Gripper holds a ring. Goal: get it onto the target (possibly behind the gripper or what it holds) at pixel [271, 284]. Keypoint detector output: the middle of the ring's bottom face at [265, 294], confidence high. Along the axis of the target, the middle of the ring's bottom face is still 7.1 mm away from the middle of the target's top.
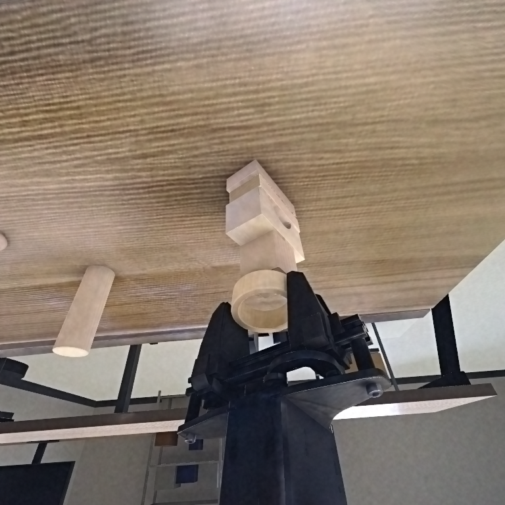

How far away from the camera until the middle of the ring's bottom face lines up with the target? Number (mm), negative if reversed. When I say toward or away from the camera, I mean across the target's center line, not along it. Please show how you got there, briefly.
Leading end at [265, 294], target at [271, 284]
Gap along the axis ≈ 7.1 mm
Pushed straight on, it lands at [264, 284]
Its miss has a component of 0.6 px nearer to the camera
Scale that way ≈ 0.8 px/mm
Offset = 0.6 / 0.8 = 0.7 mm
Final answer: 0.7
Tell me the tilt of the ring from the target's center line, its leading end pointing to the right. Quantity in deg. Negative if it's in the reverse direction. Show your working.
Leading end at [265, 294]
10 mm back along its center line: [265, 306]
If it were straight, that would be at [266, 308]
The difference has a component of 0.7 px to the left
At about 1.65 px/mm, that's 0.7 / 1.65 = 0.4 mm
Its tail end leans asin(0.4 / 10) = 2° that way, so its leading end points to the right
Final answer: 2
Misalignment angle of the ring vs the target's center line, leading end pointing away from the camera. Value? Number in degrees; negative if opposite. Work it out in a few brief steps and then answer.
If it were straight, the ring would be seen about 61° from end-on
It's seen about 47° from end-on
Its tail end leans 61 - 47 = 14° nearer to the camera, so its leading end points further from the camera
Final answer: 14
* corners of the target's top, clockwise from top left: [239, 283], [278, 266], [301, 285], [264, 299]
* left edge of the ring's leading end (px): [232, 296]
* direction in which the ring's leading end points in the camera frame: [0.02, -0.61, 0.79]
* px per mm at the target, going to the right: 1.5
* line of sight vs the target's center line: 59 deg
